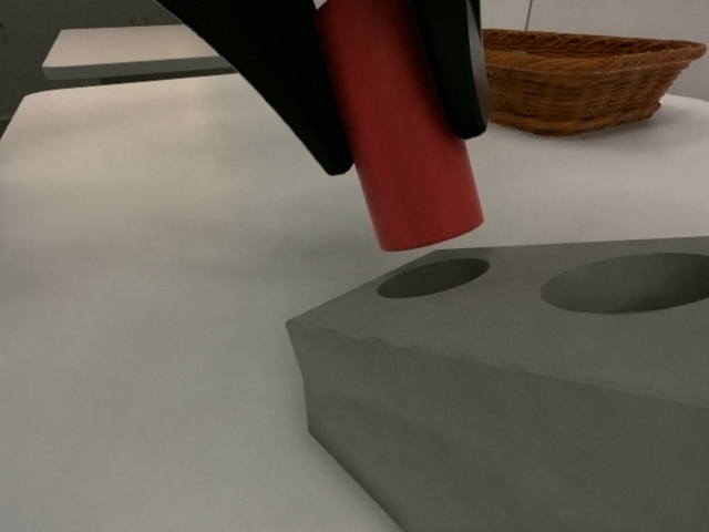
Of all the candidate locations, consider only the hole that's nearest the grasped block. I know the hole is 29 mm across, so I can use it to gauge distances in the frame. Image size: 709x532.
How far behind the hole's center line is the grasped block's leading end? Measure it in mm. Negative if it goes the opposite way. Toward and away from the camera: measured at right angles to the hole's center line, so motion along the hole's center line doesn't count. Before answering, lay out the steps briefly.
Leading end at (431, 235), hole at (431, 276)
Gap along the axis ≈ 9.3 mm
Pushed straight in, it lands at (439, 268)
Its miss has a component of 5.9 px away from the viewer
Scale that way ≈ 0.97 px/mm
Offset = 5.9 / 0.97 = 6.1 mm
Answer: 6.1
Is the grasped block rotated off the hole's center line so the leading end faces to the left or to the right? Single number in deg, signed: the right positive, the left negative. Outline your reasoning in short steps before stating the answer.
Leading end at (431, 235)
50 mm back along its center line: (377, 37)
If it were straight, that would be at (380, 36)
The difference has a component of 3.1 px to the left
At about 4.23 px/mm, that's 3.1 / 4.23 = 0.7 mm
Its tail end leans asin(0.7 / 50) = 1° that way, so its leading end points to the right
Answer: 1
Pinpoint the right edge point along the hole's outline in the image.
(489, 262)
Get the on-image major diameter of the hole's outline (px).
116 px
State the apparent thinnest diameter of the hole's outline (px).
30 px
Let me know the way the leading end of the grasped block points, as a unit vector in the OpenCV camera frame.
[0.29, 0.94, 0.19]
